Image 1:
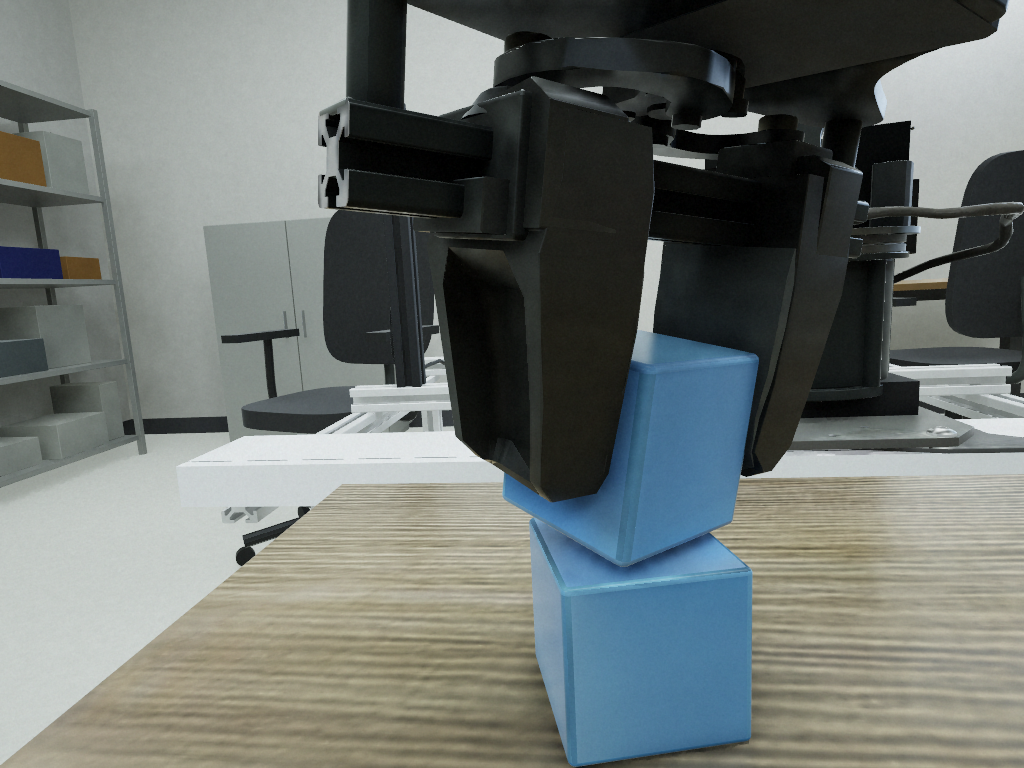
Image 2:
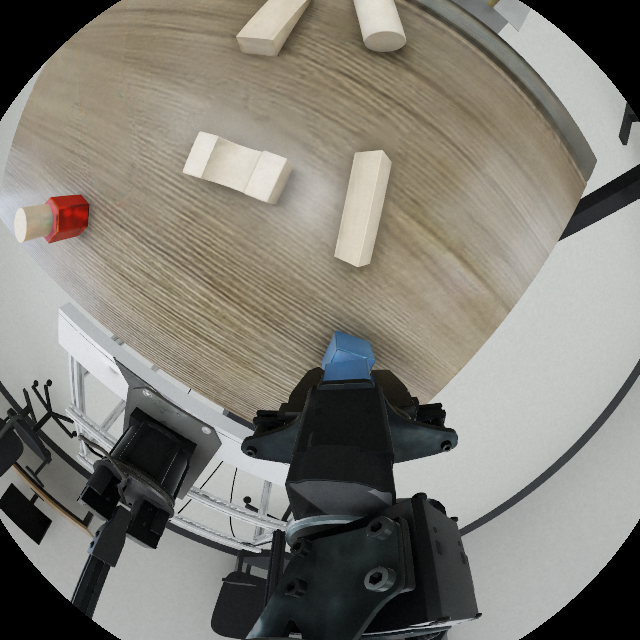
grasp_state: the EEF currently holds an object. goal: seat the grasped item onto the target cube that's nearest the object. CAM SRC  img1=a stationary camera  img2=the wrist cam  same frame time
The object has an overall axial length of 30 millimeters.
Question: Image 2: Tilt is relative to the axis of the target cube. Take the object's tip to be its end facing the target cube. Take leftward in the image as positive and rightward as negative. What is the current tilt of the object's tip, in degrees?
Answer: -3°
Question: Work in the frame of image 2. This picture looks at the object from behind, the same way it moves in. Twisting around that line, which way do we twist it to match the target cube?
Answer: Clockwise.
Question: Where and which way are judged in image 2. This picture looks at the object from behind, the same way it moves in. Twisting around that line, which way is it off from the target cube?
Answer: Counterclockwise.
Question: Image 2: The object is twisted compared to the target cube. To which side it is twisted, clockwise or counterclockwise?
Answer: Counterclockwise
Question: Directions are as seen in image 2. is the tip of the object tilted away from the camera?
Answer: yes
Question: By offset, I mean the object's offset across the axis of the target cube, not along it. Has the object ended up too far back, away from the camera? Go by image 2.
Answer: Yes
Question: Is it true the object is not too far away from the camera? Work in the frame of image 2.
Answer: No
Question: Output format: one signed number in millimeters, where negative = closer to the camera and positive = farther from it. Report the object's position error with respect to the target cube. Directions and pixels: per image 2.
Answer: 2.9
